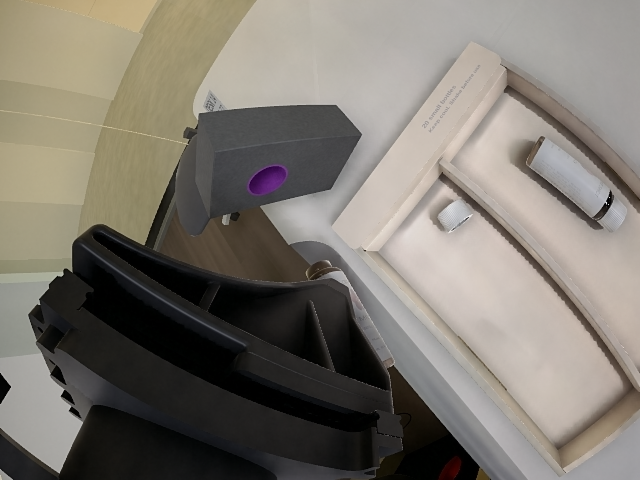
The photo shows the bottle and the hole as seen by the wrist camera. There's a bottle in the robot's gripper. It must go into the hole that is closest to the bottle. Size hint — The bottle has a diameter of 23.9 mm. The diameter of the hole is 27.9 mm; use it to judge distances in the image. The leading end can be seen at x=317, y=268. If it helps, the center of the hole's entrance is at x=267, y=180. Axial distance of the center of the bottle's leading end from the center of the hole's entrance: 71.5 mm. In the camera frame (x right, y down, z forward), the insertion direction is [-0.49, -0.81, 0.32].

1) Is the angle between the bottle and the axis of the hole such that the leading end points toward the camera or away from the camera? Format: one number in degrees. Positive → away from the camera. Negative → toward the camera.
12
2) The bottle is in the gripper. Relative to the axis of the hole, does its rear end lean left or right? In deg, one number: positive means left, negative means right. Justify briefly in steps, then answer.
Leading end at x=317, y=268
10 mm back along its center line: x=325, y=282
If it were straight, that would be at x=326, y=282
The difference has a component of 0.4 px left
At about 1.71 px/mm, that's 0.4 / 1.71 = 0.2 mm
Its rear end leans asin(0.2 / 10) = 1° that way, so its leading end points right
Final answer: 1
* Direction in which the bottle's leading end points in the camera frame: [-0.43, -0.74, 0.51]
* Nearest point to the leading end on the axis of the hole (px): x=317, y=268
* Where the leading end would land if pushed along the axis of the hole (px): x=267, y=180
